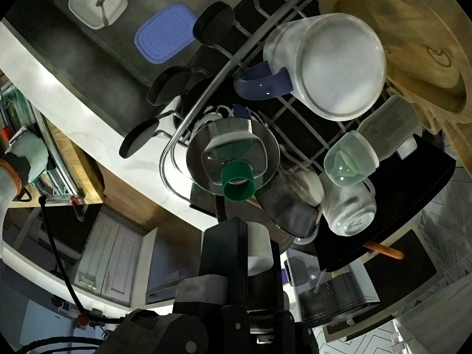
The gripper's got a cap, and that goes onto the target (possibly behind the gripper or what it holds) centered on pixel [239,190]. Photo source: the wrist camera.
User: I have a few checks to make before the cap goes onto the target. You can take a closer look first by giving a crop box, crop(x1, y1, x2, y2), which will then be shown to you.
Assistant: crop(190, 140, 350, 300)
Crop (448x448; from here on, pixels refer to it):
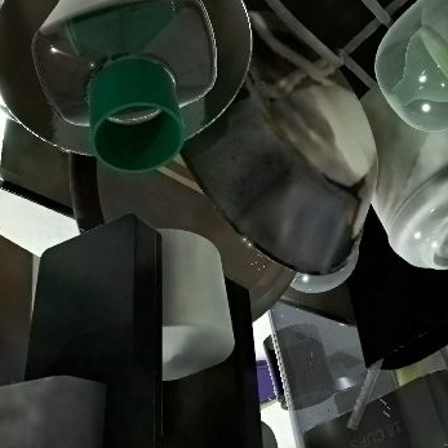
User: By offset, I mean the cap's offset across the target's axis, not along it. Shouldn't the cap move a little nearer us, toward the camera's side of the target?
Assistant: Yes
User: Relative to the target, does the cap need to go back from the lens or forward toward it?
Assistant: Forward toward the lens, 5 mm.
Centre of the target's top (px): [138, 140]
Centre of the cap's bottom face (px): [156, 267]
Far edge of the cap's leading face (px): [161, 299]
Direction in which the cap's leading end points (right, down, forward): [-0.04, -0.63, 0.78]
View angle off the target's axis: 43 deg
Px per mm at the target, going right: 4.7
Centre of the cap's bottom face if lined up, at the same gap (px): [154, 251]
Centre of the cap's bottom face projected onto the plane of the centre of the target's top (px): [140, 156]
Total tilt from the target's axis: 3 deg
